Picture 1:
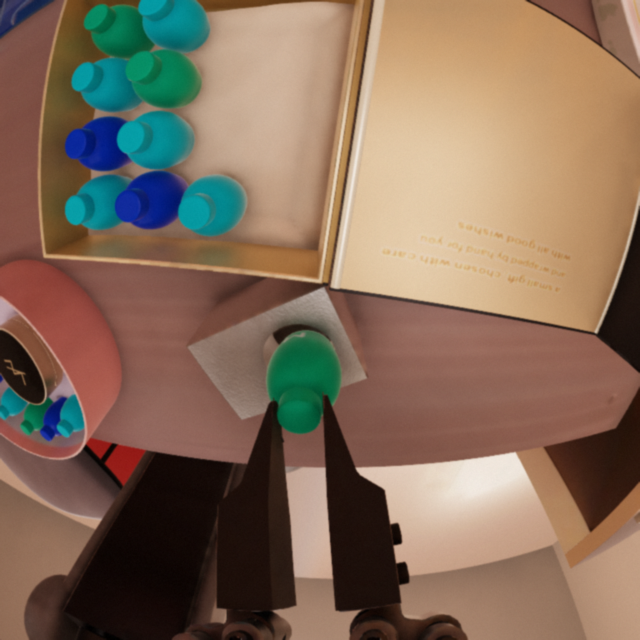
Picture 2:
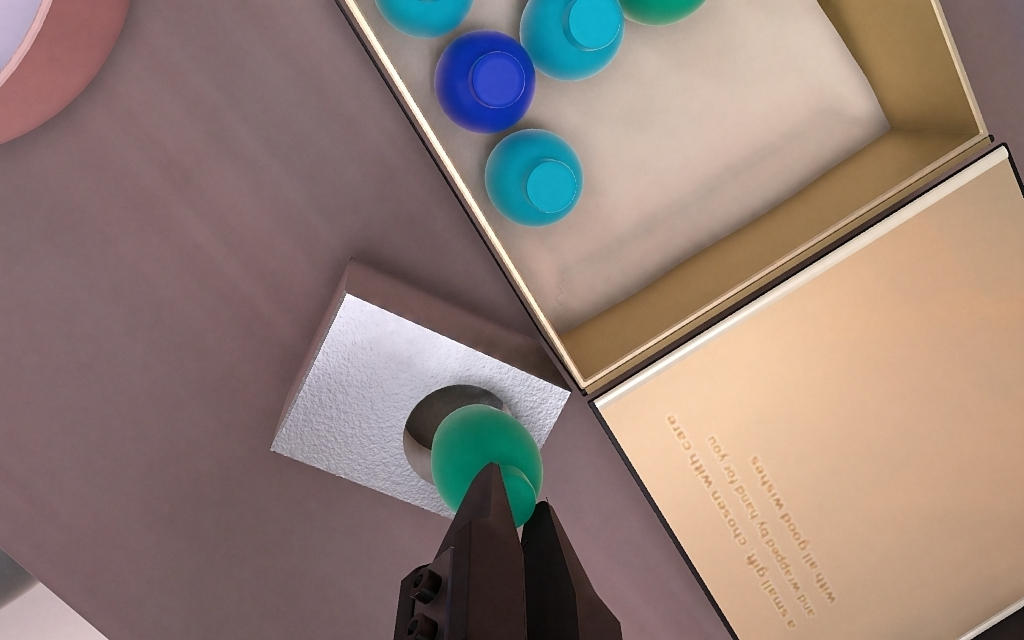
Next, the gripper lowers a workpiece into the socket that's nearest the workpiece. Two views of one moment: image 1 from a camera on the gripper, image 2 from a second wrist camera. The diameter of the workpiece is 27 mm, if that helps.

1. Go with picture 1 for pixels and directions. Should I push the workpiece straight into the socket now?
Not yet. Tilt the workpiece's rear end 6 deg farther from the camera, pivoting on its leading end. Move the workpiece 3.0 mm left and 2.5 mm farther from the camera. Then guide it straight in.
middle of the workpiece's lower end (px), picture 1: [306, 355]
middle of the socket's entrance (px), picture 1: [299, 356]
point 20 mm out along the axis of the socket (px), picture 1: [295, 386]
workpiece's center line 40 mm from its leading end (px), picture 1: [298, 416]
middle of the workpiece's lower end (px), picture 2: [474, 444]
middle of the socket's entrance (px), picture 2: [459, 438]
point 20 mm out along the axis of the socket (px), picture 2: [467, 469]
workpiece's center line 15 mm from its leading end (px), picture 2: [485, 463]
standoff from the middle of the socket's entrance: 2.3 mm
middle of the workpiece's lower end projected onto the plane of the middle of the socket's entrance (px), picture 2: [473, 441]
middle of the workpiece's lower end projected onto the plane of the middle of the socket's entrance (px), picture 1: [307, 352]
